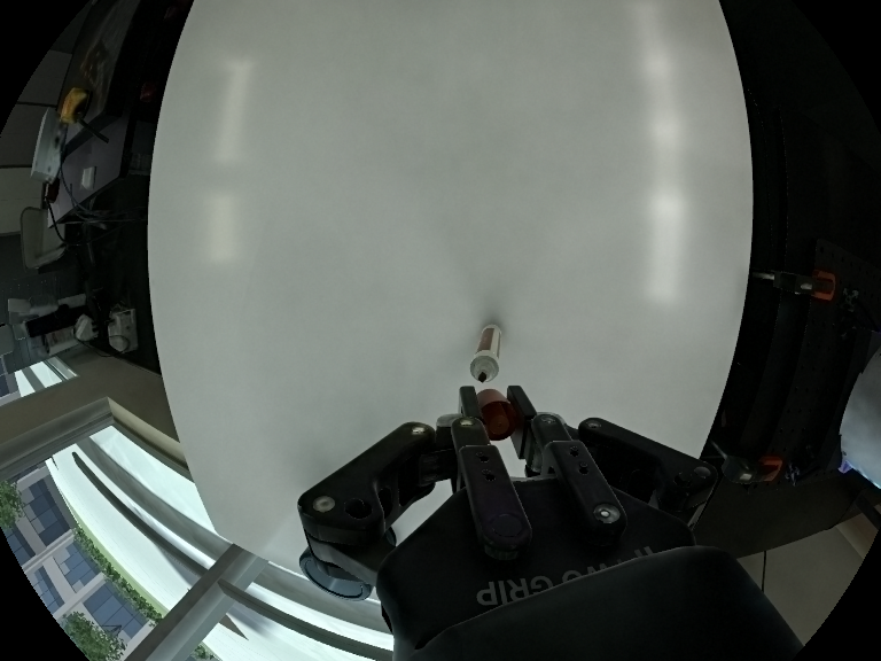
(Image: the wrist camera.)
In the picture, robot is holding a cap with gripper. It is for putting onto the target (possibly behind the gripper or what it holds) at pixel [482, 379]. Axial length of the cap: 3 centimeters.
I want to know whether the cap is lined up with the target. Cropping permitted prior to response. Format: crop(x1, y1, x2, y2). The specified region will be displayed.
crop(450, 340, 570, 460)
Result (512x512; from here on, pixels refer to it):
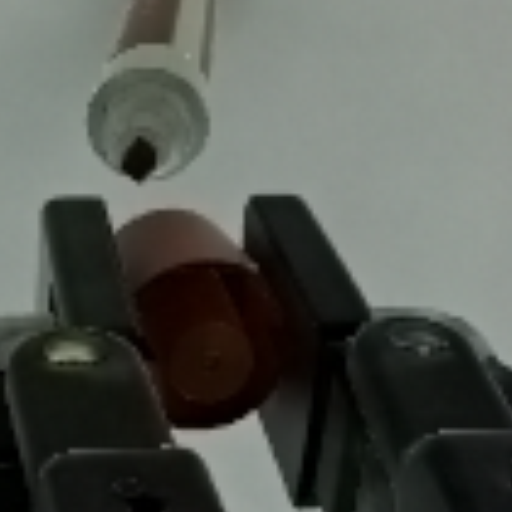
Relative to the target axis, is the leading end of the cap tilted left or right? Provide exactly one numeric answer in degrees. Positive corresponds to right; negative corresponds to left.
-11
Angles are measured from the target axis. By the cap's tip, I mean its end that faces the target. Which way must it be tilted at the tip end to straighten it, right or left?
right
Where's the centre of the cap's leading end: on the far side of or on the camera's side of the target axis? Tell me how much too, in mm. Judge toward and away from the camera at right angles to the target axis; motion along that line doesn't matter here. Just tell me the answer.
Far side, 6.7 mm
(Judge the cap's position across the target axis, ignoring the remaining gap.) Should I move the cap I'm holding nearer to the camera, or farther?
I should move it nearer.
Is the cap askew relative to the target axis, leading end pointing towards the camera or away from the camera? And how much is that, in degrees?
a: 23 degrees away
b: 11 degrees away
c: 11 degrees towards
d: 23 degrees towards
b
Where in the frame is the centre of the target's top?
[137, 168]
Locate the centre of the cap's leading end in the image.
[166, 278]
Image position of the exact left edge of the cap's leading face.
[94, 269]
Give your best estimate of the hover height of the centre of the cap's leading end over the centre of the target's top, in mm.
17.7 mm
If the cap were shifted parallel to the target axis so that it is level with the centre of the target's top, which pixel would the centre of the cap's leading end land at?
[175, 221]
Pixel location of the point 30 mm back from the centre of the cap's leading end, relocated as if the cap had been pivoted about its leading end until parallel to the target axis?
[147, 402]
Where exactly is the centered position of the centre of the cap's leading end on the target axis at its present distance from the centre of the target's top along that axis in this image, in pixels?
[125, 221]
